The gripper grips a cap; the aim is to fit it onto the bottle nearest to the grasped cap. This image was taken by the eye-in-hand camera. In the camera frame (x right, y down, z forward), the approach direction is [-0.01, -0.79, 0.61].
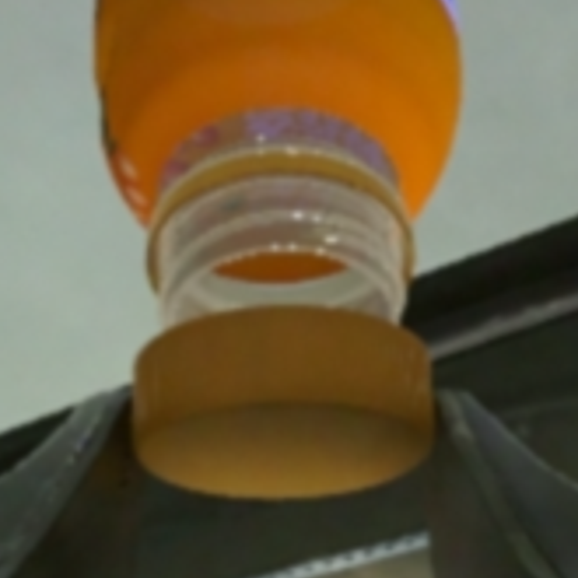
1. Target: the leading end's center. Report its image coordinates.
[281, 372]

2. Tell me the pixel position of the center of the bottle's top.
[282, 326]

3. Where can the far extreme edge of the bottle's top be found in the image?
[283, 394]

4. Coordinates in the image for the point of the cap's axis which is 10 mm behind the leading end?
[283, 442]

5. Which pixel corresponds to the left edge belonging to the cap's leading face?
[133, 376]

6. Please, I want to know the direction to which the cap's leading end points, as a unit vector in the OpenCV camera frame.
[-0.02, -0.90, 0.43]

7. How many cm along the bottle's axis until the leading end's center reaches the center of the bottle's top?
0.96 cm

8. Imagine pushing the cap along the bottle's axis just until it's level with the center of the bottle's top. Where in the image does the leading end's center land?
[280, 316]

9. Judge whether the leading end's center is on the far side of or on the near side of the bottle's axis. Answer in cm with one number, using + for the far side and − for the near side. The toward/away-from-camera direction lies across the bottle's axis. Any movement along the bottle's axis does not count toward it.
-0.22

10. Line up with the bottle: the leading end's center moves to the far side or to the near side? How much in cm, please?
Far side, 0.22 cm

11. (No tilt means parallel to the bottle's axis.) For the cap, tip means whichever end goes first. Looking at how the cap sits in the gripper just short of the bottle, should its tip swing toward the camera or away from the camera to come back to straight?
Its tip should swing 12° away from the camera.

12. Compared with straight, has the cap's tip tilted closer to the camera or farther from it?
Closer to the camera.
